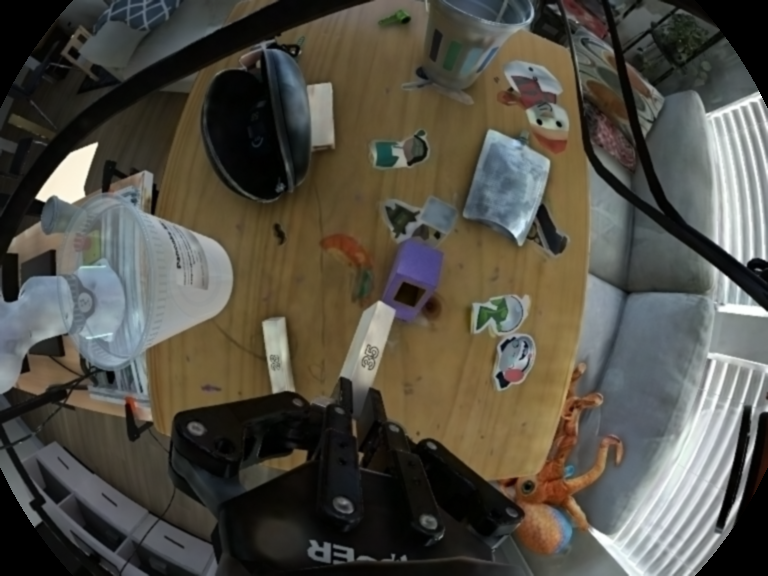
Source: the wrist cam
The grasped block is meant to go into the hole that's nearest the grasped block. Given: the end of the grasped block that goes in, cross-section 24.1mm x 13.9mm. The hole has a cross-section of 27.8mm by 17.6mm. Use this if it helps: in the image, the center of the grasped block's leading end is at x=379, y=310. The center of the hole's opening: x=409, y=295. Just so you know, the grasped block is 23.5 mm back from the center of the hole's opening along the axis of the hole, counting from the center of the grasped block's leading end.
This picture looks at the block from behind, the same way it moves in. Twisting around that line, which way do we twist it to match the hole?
Counterclockwise.
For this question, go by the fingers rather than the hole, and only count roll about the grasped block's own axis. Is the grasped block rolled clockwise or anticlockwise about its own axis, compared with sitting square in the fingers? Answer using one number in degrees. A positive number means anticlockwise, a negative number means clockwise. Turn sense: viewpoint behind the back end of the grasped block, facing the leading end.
-8
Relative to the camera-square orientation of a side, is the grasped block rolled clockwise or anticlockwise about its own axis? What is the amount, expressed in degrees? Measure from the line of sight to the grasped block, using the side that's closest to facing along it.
20° clockwise
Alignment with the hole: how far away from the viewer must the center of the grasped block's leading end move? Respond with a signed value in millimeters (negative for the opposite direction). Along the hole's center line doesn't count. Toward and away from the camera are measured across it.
7.5
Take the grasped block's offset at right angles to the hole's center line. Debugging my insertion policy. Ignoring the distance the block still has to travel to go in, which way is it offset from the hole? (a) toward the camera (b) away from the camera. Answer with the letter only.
a
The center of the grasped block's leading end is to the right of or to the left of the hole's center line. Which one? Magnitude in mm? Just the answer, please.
17.1 mm left
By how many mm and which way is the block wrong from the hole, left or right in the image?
17.1 mm left
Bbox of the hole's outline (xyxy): [393, 281, 426, 307]
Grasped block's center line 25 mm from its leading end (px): x=368, y=343
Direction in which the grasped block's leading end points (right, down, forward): [0.28, -0.80, 0.53]
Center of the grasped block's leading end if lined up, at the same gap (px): x=401, y=322
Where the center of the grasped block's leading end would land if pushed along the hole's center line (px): x=388, y=283
